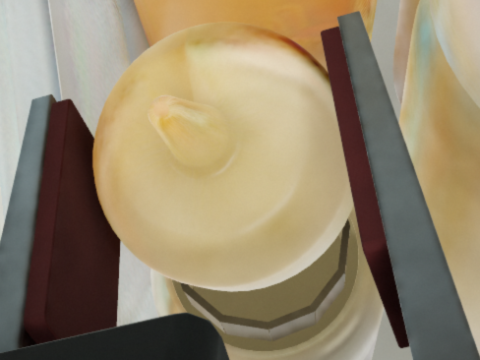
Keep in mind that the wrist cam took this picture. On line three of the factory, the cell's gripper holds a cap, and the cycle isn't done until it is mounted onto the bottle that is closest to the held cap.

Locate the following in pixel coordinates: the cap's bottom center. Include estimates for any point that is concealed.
x=236, y=162
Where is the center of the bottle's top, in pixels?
x=258, y=235
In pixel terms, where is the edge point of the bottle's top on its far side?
x=235, y=152
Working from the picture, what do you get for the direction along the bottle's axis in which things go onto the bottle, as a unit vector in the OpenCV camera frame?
[0.12, 0.46, 0.88]
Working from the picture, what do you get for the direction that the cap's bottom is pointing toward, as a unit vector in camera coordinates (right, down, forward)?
[0.26, 0.30, 0.92]
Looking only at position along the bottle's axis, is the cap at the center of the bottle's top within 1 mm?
no
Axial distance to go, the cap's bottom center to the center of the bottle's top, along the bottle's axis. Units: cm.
3.50 cm
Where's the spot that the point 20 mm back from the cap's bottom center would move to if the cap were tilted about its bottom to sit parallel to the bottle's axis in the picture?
x=224, y=117
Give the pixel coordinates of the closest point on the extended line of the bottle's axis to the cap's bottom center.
x=243, y=178
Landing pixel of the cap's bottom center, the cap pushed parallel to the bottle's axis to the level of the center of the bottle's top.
x=252, y=220
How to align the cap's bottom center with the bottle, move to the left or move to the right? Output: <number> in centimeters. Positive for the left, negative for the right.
-0.04
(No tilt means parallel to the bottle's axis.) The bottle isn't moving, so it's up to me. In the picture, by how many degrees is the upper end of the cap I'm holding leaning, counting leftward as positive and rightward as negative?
11°
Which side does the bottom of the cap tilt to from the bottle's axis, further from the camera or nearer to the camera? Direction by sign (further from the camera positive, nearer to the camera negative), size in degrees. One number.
7
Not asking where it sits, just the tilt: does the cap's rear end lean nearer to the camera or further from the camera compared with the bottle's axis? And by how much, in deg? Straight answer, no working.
7° nearer
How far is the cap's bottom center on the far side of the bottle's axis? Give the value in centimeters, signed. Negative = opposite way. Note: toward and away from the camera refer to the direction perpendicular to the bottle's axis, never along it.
0.31
